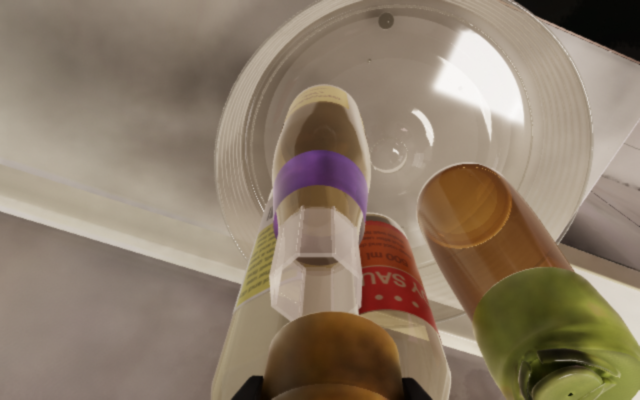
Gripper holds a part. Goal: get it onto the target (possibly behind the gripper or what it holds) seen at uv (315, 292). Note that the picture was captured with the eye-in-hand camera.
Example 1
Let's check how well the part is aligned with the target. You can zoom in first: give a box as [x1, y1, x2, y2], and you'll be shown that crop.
[220, 150, 470, 400]
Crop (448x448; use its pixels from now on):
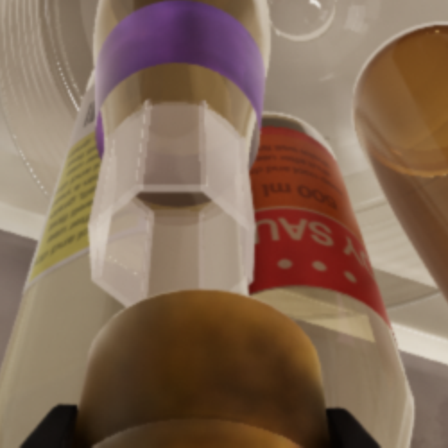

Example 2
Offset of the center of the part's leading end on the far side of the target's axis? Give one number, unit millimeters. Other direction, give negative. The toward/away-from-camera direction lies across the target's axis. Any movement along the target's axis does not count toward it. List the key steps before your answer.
Leading end at (202, 370), target at (171, 254)
Gap along the axis ≈ 16.5 mm
Pushed straight on, it lands at (202, 294)
Its miss has a component of 39.8 px farther from the camera
Scale that way ≈ 4.88 px/mm
Offset = 39.8 / 4.88 = 8.2 mm
Answer: 8.2

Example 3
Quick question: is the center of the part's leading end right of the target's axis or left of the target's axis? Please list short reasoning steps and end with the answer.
Leading end at (202, 370), target at (171, 254)
Gap along the axis ≈ 16.5 mm
Pushed straight on, it lands at (202, 294)
Its miss has a component of 30.9 px right
Scale that way ≈ 6.1 px/mm
Offset = 30.9 / 6.1 = 5.1 mm
Answer: right

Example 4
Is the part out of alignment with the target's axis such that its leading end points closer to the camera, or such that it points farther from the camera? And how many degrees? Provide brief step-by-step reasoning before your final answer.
Leading end at (202, 370)
10 mm back along its center line: (201, 431)
If it were straight, that would be at (203, 426)
The difference has a component of 4.7 px farther from the camera
At about 5.29 px/mm, that's 4.7 / 5.29 = 0.9 mm
Its tail end leans asin(0.9 / 10) = 5° that way, so its leading end points closer to the camera
Answer: closer, 5°

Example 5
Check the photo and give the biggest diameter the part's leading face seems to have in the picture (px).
232 px

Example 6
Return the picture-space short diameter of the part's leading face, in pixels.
156 px

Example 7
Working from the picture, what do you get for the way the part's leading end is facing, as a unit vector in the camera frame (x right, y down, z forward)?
[0.04, -0.51, 0.86]
